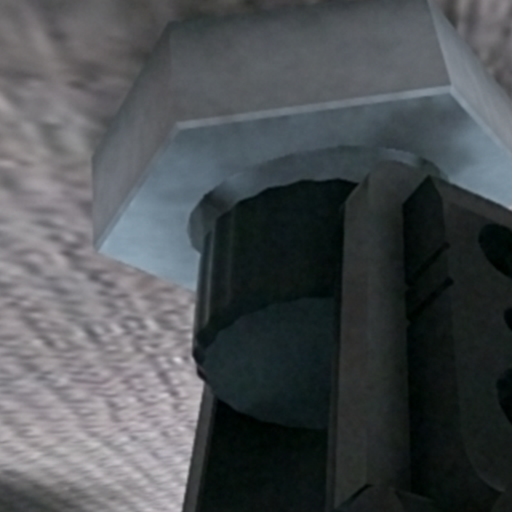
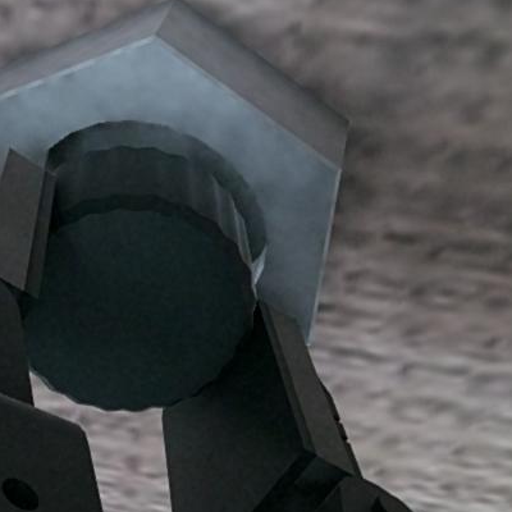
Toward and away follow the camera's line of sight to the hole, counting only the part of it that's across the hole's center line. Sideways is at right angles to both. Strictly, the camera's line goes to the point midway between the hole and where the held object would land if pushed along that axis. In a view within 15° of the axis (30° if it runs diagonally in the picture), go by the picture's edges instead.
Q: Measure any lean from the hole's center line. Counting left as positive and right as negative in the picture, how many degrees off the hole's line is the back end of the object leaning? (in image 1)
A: 7°
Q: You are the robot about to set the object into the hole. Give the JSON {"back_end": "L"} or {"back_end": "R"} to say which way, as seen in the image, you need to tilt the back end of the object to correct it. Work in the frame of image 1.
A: {"back_end": "R"}
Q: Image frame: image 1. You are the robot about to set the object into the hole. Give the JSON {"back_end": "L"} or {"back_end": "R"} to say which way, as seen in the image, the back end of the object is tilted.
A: {"back_end": "L"}
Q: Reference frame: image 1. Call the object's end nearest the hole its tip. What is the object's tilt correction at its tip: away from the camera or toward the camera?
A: The tip needs 14° toward the camera.
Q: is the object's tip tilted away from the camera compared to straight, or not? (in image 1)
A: yes
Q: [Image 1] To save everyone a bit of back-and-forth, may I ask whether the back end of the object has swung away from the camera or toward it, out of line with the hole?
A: Toward
